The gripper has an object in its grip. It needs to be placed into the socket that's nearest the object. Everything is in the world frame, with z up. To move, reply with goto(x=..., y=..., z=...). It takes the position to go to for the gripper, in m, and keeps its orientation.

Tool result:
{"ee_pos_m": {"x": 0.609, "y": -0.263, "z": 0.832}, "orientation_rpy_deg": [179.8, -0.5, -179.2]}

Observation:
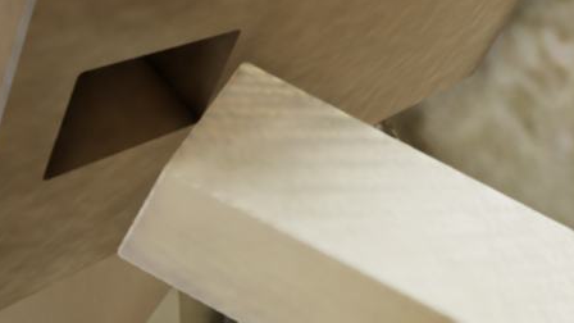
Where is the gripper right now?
{"x": 0.609, "y": -0.263, "z": 0.832}
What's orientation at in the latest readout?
[179.8, -0.5, -179.2]
